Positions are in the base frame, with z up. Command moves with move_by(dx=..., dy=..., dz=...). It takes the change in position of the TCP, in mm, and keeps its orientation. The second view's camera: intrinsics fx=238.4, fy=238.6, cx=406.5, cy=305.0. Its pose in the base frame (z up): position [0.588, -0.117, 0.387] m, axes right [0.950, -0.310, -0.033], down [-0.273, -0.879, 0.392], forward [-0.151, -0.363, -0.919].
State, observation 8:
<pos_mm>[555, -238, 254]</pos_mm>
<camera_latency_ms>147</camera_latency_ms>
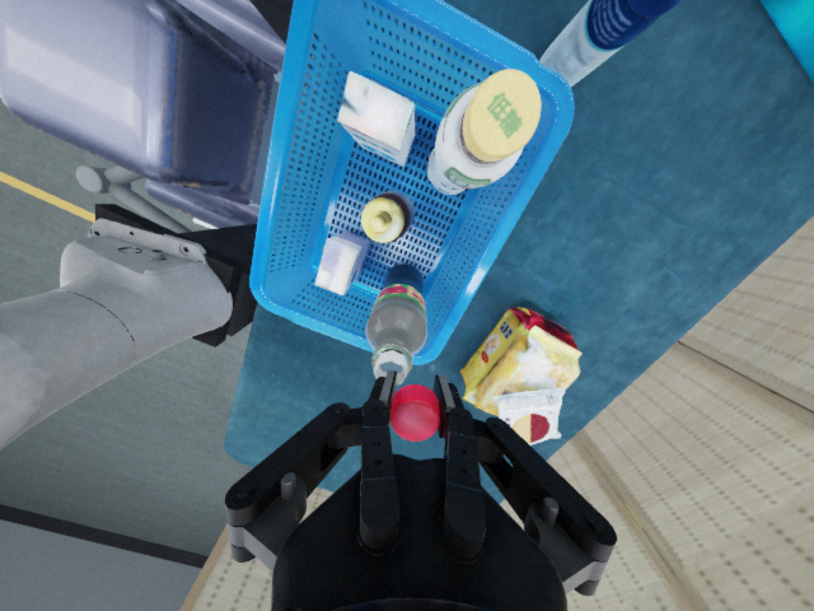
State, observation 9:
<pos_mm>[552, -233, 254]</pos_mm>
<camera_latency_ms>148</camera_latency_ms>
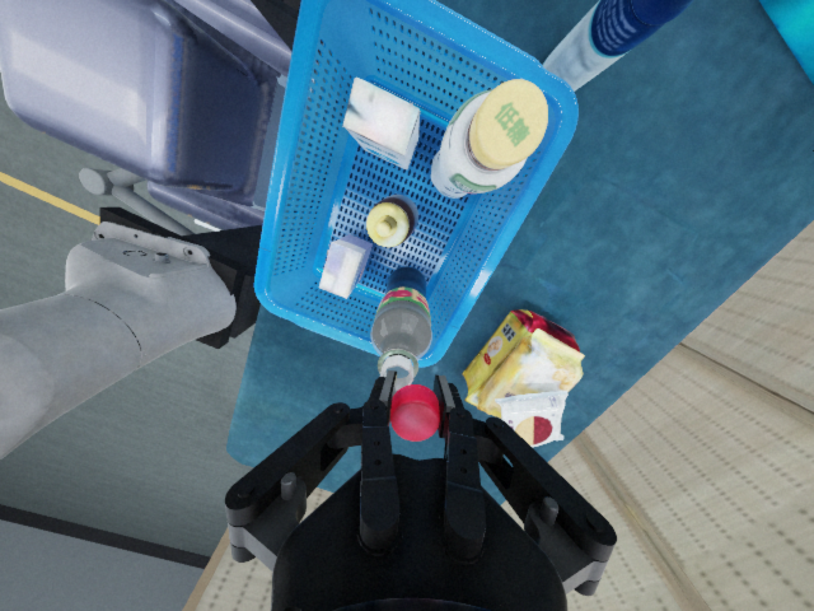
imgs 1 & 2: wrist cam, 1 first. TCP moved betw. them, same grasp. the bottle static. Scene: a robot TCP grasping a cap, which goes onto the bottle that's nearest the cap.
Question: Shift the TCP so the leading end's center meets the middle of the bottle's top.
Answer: move_by(dx=-13, dy=5, dz=-25)
